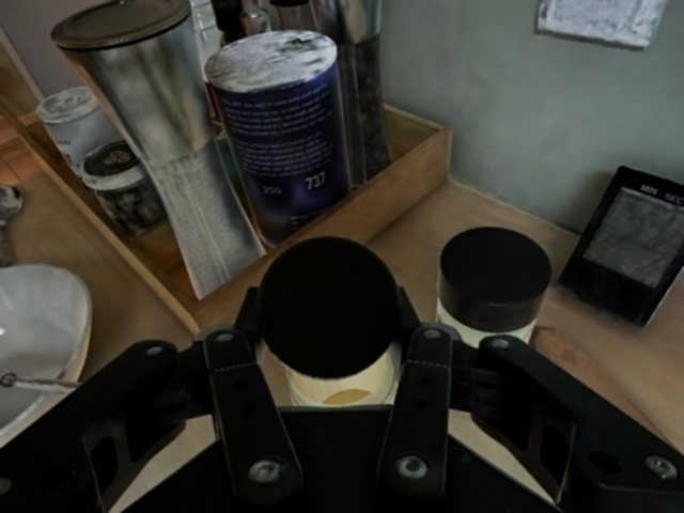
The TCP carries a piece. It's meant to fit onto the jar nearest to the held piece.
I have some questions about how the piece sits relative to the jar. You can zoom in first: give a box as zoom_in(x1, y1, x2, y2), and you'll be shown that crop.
zoom_in(180, 190, 460, 470)
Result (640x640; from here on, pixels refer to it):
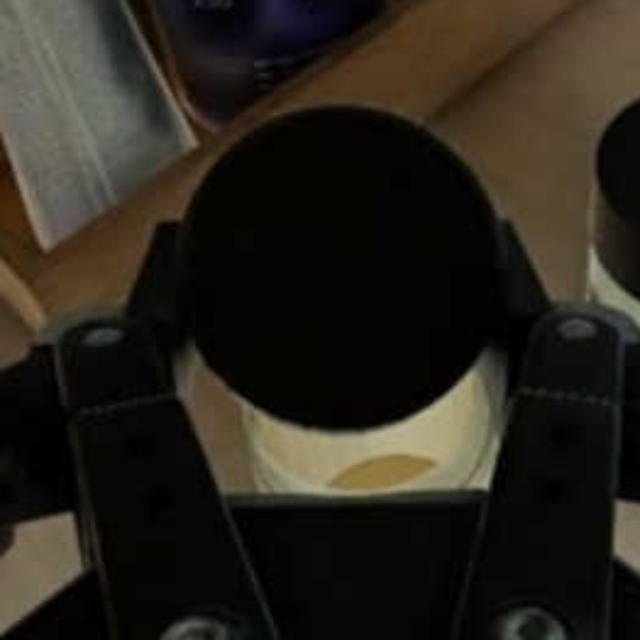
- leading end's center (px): (339, 273)
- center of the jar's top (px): (362, 383)
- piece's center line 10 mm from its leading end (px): (342, 260)
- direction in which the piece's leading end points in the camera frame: [-0.08, 0.30, 0.95]
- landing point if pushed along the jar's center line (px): (362, 382)
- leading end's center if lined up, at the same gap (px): (339, 274)

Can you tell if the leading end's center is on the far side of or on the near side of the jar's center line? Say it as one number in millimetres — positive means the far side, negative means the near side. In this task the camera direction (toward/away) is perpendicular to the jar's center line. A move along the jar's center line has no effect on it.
0

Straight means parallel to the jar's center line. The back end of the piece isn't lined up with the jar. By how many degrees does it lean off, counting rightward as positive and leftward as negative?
+5°

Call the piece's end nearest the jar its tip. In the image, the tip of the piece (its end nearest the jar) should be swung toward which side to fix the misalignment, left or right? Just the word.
right

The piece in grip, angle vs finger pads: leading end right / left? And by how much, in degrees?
1° left

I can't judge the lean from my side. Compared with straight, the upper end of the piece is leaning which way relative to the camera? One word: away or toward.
toward

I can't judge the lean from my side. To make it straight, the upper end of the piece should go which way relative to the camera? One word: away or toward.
away
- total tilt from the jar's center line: 28°
